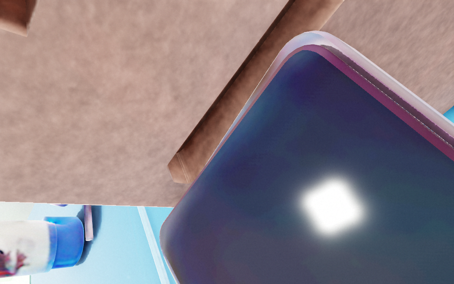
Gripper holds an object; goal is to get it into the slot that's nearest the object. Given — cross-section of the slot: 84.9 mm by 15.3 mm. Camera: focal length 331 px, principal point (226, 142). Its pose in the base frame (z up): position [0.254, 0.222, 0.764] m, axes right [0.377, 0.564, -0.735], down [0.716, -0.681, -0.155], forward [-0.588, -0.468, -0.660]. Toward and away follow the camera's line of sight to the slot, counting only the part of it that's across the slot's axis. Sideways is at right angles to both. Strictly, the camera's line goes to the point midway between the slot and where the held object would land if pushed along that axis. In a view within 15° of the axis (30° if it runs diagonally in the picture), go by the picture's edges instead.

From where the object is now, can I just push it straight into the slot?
Not yet. Tilt the object's tail end 8.5° to the left and 5.3° nearer to the camera, pivoting on its leading end. Move the object 15 mm to the right. Then guide it straight in.
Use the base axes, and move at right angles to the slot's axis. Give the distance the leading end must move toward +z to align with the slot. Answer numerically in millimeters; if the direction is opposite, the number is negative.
-8
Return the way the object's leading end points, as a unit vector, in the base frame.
[-0.98, -0.08, 0.16]
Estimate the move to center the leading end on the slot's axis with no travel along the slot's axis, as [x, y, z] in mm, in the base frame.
[0.0, 13.0, -7.8]
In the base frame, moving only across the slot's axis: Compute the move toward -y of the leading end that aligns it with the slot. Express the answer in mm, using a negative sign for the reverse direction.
-13
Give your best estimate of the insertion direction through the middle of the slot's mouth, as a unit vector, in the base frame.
[-1.00, 0.00, 0.00]
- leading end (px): (217, 149)
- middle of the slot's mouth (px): (246, 90)
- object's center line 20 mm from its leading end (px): (260, 207)
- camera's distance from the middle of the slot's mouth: 9.7 cm
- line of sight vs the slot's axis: 48.2°
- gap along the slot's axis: 13 mm
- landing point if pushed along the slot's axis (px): (201, 117)
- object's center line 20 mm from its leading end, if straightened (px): (248, 212)
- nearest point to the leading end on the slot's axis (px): (266, 120)
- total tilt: 10.0°
